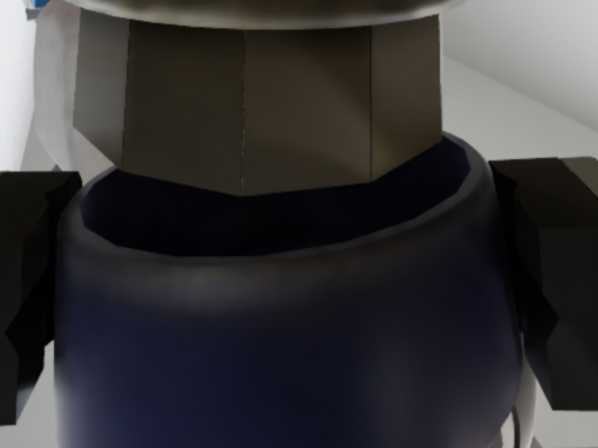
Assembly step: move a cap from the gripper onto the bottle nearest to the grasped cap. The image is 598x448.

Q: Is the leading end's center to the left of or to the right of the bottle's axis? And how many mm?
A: Right, 2.3 mm
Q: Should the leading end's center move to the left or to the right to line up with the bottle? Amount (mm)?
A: Left, 2.3 mm
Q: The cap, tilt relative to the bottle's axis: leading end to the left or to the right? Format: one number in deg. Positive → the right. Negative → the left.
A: -6
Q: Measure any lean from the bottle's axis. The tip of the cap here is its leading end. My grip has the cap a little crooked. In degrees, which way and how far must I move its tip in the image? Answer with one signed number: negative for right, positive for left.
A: -6°
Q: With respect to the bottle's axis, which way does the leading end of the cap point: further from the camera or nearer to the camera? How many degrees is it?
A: Further, 11°
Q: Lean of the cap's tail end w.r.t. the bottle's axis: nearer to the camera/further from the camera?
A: Nearer
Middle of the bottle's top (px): [263, 90]
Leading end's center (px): [278, 166]
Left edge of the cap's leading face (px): [72, 190]
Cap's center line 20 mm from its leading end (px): [291, 347]
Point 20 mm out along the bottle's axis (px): [260, 245]
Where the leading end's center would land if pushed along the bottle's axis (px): [279, 90]
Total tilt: 13°
